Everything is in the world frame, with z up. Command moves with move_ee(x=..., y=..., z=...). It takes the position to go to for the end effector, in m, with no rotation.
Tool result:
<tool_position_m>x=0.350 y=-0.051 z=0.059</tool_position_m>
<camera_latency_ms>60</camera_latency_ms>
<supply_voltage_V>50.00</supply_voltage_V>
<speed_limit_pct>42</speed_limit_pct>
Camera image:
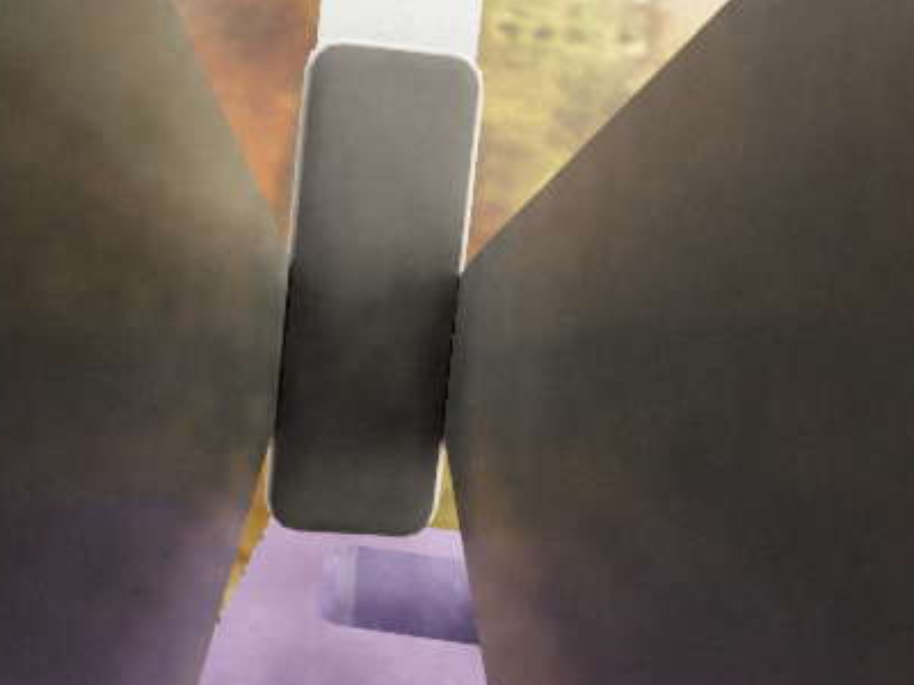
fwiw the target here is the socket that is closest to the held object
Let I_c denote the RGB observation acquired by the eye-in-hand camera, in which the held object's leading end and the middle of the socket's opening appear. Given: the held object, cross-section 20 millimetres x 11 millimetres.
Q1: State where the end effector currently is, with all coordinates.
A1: x=0.350 y=-0.051 z=0.059
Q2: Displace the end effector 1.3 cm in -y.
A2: move_ee(x=0.350, y=-0.064, z=0.059)
